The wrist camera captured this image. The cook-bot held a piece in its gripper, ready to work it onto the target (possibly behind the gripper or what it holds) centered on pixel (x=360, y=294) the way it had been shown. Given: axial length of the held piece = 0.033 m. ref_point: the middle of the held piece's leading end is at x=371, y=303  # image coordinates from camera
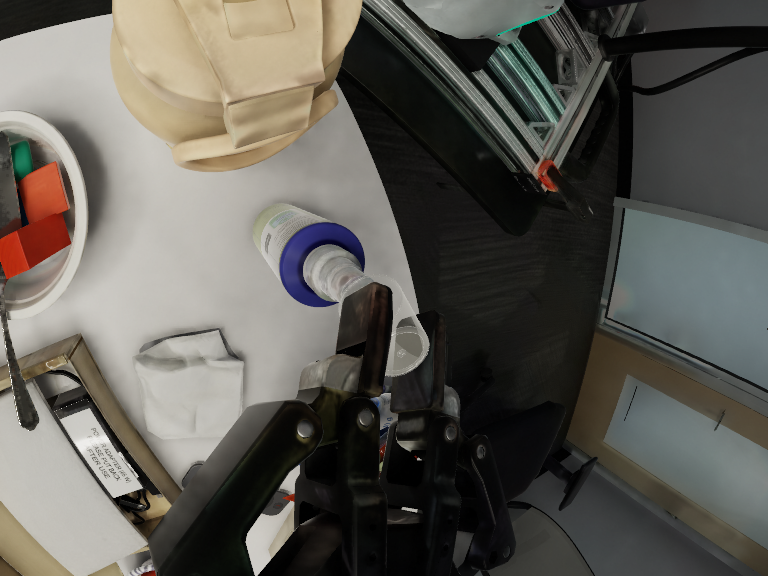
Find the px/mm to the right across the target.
2.1

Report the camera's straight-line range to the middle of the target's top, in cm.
16.4 cm

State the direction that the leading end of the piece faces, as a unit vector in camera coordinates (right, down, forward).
[-0.34, -0.47, 0.81]

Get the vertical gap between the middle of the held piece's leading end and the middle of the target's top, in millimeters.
15 mm

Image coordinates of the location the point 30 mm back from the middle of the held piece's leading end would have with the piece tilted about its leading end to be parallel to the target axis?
x=408, y=333

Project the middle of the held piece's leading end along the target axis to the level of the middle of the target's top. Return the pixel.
x=356, y=292

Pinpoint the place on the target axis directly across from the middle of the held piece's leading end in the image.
x=374, y=306

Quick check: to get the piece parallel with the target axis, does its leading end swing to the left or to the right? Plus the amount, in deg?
Left, 6°

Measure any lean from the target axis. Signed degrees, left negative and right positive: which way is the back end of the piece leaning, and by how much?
-6°

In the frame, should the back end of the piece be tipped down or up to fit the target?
up

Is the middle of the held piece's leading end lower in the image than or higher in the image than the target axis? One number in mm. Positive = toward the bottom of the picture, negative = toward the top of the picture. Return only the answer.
-1

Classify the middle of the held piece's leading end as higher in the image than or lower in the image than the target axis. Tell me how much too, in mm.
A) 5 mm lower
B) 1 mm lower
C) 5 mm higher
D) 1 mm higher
D
